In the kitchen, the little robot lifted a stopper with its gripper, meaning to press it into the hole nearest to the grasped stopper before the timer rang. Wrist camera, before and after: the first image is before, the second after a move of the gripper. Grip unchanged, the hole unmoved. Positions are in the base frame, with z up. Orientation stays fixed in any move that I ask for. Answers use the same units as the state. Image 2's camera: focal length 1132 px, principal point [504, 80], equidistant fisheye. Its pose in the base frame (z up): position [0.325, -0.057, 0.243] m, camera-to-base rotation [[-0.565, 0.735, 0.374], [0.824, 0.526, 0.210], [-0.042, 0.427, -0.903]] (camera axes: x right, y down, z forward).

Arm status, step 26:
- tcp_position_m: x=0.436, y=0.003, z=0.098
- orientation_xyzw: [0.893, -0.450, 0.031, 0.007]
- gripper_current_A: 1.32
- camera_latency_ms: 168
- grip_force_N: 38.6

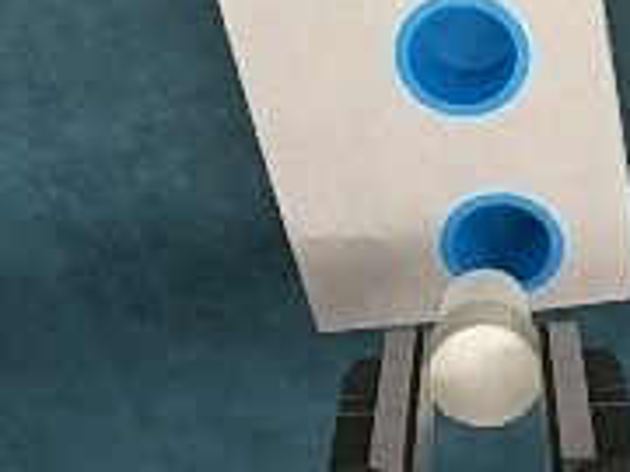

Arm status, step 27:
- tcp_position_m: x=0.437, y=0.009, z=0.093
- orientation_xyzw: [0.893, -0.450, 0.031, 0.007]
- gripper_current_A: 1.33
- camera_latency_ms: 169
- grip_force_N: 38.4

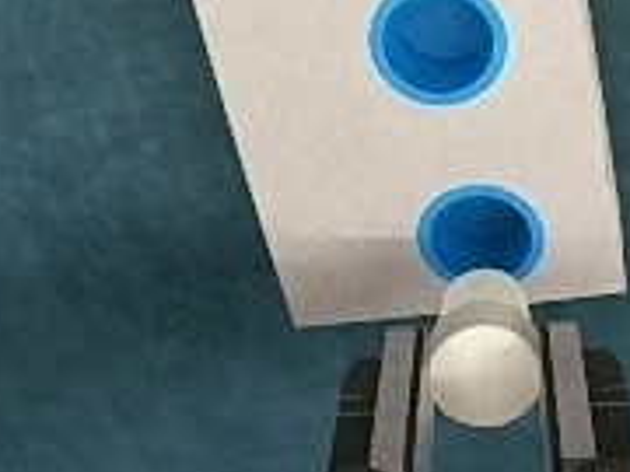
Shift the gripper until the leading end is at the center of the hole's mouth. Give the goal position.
x=0.440, y=0.008, z=0.067
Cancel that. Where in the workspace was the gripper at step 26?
x=0.436, y=0.003, z=0.098
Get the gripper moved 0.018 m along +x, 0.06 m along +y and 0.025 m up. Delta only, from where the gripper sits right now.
x=0.018, y=0.060, z=0.025
